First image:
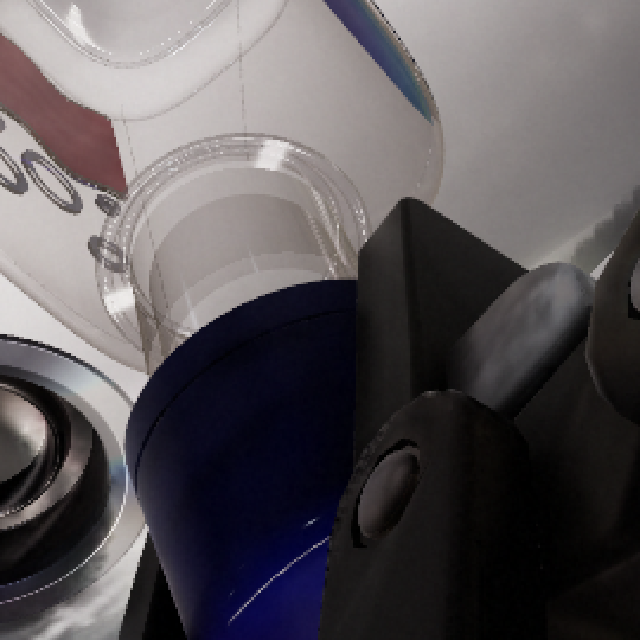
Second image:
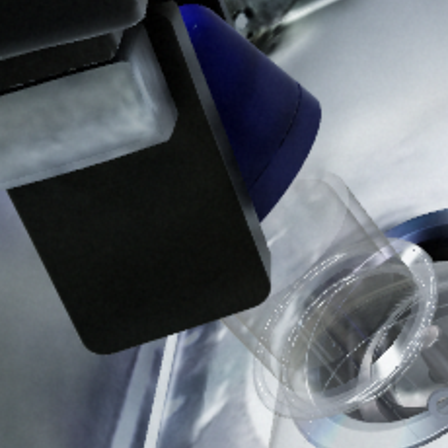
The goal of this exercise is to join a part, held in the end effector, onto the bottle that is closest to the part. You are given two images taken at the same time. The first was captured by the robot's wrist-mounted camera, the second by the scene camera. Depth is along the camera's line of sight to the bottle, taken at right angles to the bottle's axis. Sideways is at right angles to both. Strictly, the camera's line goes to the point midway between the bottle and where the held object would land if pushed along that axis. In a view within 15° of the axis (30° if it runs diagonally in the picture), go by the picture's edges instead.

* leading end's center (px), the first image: (293, 407)
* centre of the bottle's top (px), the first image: (275, 362)
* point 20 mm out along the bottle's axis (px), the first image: (322, 490)
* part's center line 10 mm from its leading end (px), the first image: (333, 490)
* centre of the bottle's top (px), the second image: (270, 235)
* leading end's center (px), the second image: (239, 185)
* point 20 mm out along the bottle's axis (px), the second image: (188, 137)
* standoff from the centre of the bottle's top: 10.7 mm
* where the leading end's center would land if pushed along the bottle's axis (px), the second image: (281, 236)
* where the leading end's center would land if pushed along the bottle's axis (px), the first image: (270, 344)
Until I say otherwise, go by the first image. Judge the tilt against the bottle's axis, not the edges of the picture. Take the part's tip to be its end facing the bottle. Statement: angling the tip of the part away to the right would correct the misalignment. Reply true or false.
true
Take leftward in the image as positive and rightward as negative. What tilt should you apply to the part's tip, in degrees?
-5°
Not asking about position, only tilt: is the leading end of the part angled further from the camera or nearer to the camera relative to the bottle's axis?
nearer
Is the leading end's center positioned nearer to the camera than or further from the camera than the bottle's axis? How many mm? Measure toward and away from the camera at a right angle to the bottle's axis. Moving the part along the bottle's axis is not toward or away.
2.3 mm nearer
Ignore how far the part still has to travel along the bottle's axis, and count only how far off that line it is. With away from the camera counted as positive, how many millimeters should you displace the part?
2.3 mm
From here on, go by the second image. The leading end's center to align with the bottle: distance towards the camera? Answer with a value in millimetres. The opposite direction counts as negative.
-2.1
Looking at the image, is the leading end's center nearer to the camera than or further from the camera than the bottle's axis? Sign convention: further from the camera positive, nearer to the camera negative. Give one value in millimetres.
-2.1
